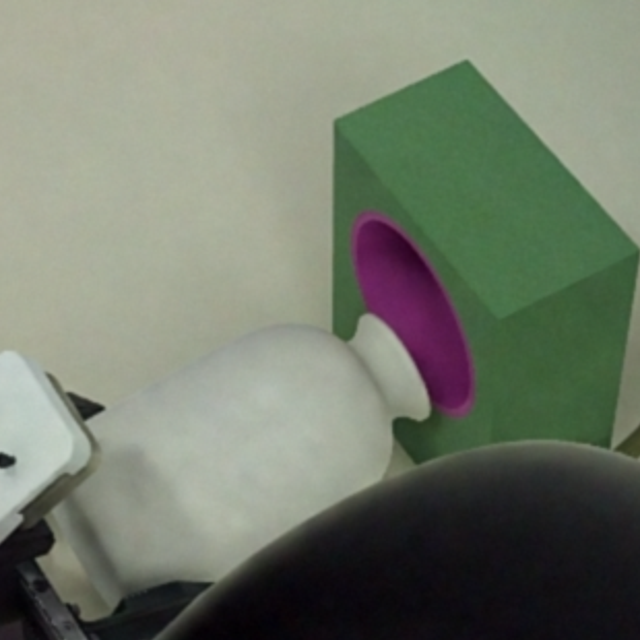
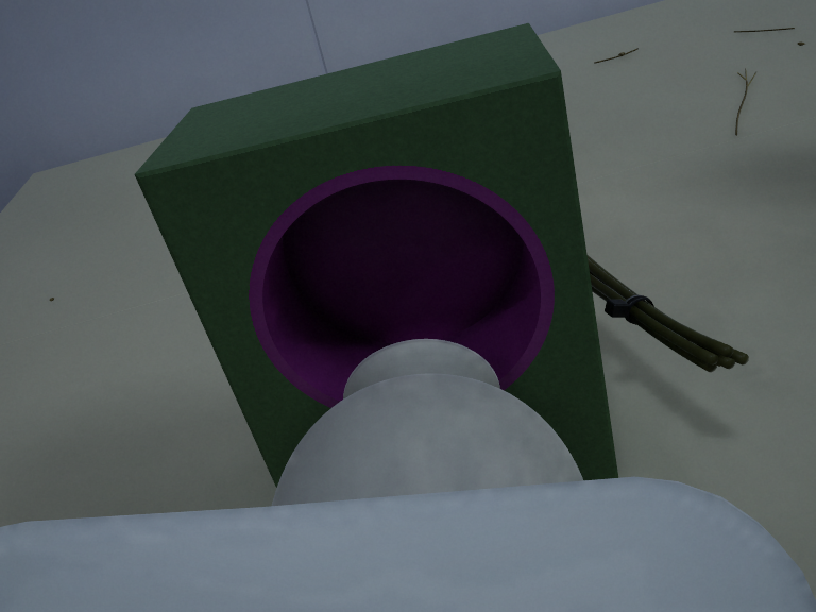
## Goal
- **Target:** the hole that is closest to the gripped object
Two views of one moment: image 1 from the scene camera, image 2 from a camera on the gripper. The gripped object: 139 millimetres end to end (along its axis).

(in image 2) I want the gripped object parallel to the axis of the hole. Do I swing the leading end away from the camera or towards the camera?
away
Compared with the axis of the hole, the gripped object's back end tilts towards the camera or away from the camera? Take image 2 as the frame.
away
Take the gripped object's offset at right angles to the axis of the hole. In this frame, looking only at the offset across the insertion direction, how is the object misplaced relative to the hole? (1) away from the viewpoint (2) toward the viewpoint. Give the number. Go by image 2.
1
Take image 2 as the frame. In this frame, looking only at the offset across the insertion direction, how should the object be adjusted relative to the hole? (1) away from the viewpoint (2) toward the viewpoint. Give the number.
2
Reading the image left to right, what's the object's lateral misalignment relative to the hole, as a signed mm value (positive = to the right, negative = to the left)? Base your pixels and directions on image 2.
+5.9 mm
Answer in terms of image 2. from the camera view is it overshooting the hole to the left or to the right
to the right
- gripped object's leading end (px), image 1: x=396, y=365
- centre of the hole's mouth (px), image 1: x=411, y=314
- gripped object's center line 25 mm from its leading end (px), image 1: x=341, y=397
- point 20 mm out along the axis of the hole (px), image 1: x=365, y=337
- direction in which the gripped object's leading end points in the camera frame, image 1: [0.86, -0.47, 0.19]
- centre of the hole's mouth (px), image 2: x=401, y=307
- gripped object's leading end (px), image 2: x=422, y=399
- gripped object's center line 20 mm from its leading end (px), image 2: x=424, y=449
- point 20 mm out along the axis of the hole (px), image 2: x=400, y=347
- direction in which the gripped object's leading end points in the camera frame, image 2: [-0.03, -0.59, 0.81]
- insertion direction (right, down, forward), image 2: [0.01, -0.51, 0.86]
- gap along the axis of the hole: 5.0 mm
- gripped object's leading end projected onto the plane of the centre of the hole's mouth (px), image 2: x=421, y=388
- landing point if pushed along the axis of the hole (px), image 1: x=408, y=360
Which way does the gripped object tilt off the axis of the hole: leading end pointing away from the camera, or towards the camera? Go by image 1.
towards
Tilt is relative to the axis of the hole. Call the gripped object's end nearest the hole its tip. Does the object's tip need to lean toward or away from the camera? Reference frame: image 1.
It needs to lean away from the camera.
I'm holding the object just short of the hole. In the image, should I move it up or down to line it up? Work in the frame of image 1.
up
